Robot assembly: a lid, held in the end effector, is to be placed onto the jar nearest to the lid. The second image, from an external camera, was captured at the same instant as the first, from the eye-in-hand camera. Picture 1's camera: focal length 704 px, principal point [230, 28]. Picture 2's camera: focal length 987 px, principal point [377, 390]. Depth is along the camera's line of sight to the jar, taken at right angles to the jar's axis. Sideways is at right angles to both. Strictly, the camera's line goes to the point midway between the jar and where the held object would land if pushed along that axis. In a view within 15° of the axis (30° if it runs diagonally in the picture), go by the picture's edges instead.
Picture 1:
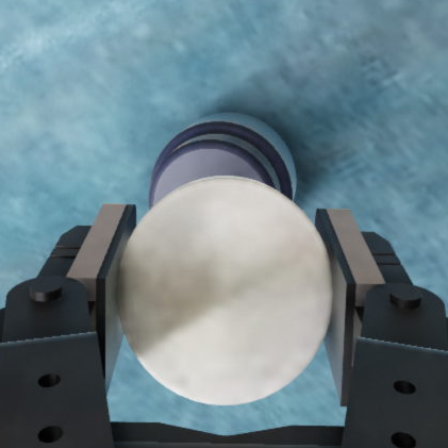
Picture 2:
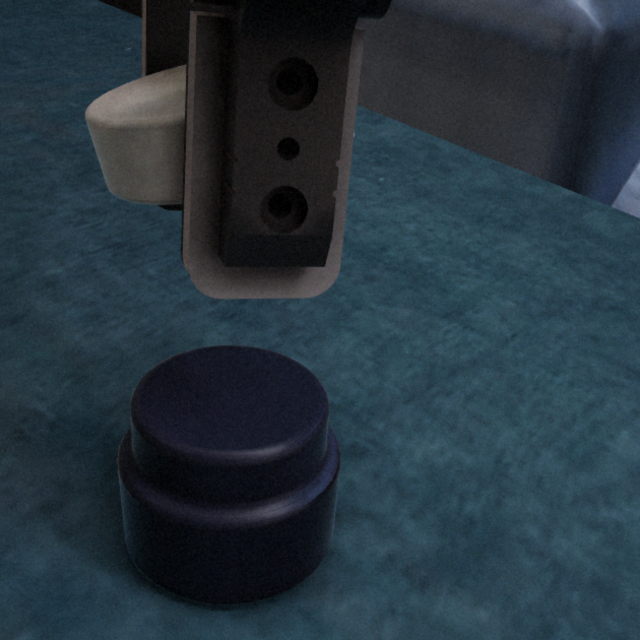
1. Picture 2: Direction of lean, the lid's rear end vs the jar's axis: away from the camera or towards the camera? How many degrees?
7° away

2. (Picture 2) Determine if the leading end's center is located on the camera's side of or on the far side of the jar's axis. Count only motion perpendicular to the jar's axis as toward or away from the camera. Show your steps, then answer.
Picture 2: leading end at [232, 159], jar at [231, 394]
Picture 1: leading end at [225, 277], jar at [210, 207]
Let g be the gap along the axis, d the offset away from picture 2's camera, and s the offset to the right in picture 2
s ≈ 0.1 mm
In picture 2 it looks 37.7 mm out along the axis: 0.81 g + 0.59 d = 37.7
In picture 1 it looks 10.1 mm across the axis (right is positive): 0.94 d + 0.34 s = 10.1
Solving: g = 38.7 mm, d = 10.7 mm
Answer: Far side
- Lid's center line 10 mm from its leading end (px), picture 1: [225, 286]
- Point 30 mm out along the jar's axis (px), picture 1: [184, 247]
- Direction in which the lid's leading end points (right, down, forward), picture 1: [-0.01, 0.17, 0.98]
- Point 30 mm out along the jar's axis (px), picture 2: [231, 239]
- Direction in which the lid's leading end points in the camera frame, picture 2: [0.17, 0.85, 0.50]
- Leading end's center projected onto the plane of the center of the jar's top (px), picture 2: [231, 360]
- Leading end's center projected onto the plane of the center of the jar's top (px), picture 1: [250, 219]
